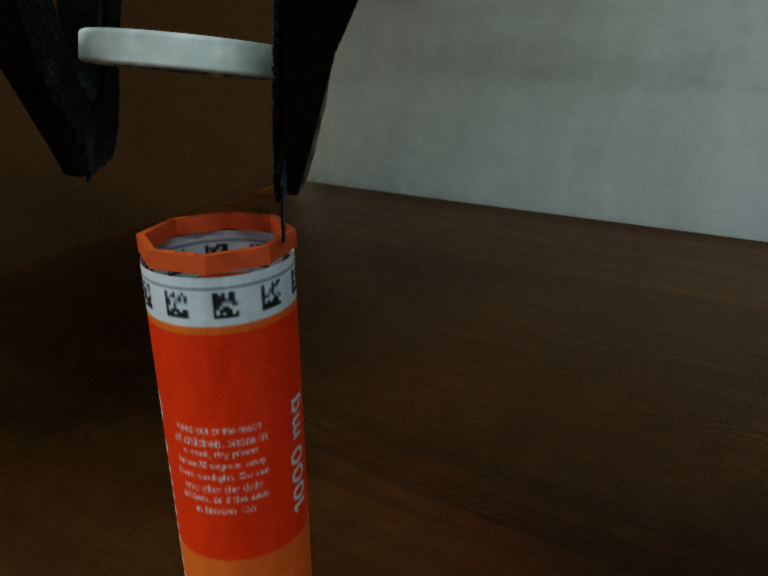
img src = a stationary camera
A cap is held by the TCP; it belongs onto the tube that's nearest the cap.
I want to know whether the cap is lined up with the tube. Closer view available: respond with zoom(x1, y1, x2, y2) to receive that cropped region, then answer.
zoom(20, 0, 400, 380)
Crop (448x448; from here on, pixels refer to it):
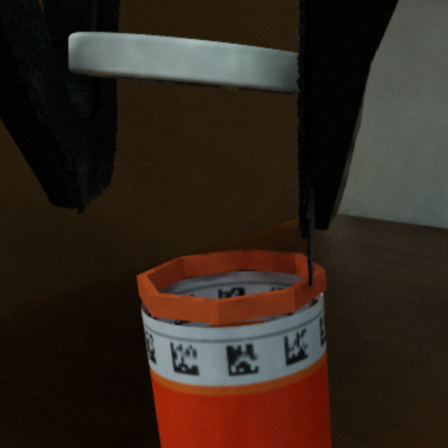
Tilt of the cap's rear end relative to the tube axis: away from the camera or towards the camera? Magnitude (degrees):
away, 5°
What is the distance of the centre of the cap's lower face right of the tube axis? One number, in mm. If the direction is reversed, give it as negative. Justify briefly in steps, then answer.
Lower end at (200, 85), tube at (231, 272)
Gap along the axis ≈ 28.0 mm
Pushed straight on, it lands at (220, 275)
Its miss has a component of 11.9 px left
Scale that way ≈ 6.68 px/mm
Offset = 11.9 / 6.68 = 1.8 mm
Final answer: -1.8
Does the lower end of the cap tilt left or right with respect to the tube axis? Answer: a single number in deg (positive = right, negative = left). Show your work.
Lower end at (200, 85)
10 mm back along its center line: (201, 9)
If it were straight, that would be at (192, 8)
The difference has a component of 9.1 px right
At about 7.52 px/mm, that's 9.1 / 7.52 = 1.2 mm
Its rear end leans asin(1.2 / 10) = 7° that way, so its lower end points left
Final answer: -7
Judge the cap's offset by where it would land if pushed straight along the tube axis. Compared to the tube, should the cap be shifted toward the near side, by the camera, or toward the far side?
Toward the far side, 1.2 mm.
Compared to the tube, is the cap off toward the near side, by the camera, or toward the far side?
Toward the near side, 1.2 mm.
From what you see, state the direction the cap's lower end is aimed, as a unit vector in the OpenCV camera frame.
[-0.09, 0.96, 0.25]
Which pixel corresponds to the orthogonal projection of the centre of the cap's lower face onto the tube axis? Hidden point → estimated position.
(213, 84)
